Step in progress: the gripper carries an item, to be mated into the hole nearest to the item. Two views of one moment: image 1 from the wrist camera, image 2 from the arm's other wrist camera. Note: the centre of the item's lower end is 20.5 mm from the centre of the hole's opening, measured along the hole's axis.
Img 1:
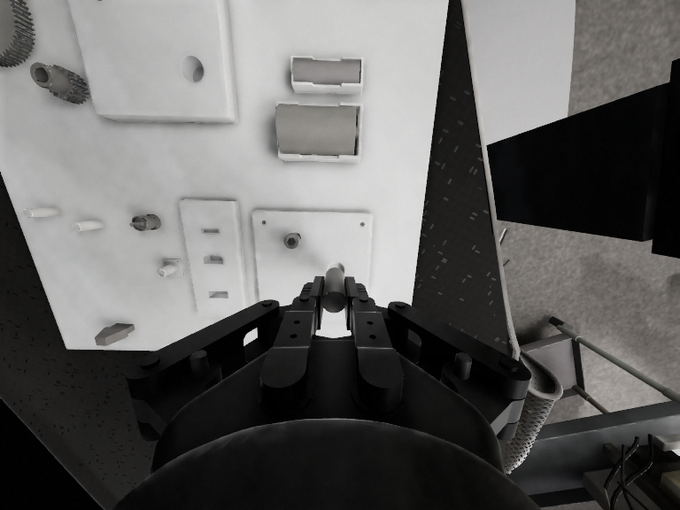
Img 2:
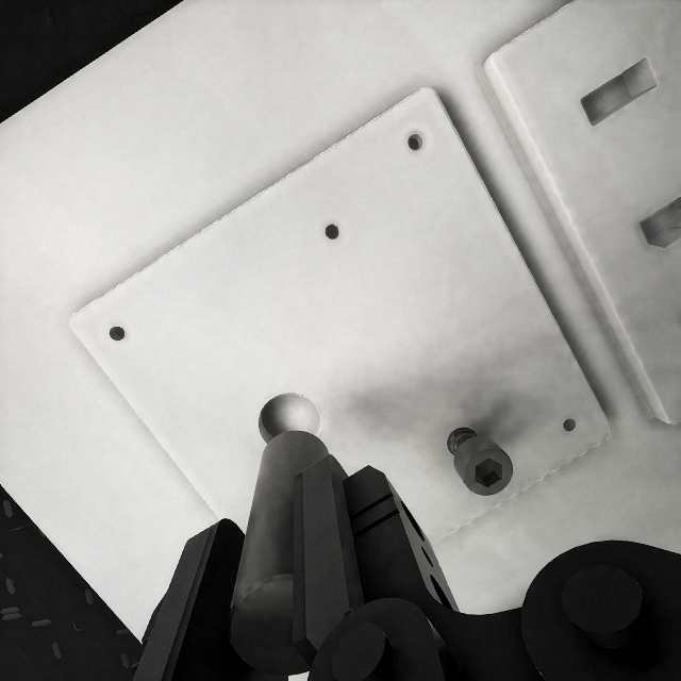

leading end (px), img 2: [295, 461]

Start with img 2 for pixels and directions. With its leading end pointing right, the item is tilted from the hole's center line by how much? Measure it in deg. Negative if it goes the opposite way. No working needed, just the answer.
+1

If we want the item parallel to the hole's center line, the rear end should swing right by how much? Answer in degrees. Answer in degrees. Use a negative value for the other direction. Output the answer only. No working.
+1
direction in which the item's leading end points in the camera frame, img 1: [-0.01, -0.26, 0.97]
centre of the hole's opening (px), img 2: [290, 423]

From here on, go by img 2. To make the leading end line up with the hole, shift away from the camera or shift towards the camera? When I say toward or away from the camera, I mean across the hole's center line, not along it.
towards

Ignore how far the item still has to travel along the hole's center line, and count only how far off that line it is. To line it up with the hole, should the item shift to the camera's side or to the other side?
the camera's side
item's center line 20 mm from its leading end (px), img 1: [334, 284]
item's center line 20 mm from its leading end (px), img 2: [293, 508]
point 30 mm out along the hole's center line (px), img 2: [287, 474]
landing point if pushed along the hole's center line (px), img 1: [335, 268]
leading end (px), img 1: [334, 275]
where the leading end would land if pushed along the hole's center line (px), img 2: [296, 428]
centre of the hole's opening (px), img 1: [335, 270]
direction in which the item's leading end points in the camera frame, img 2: [-0.07, -0.21, 0.98]
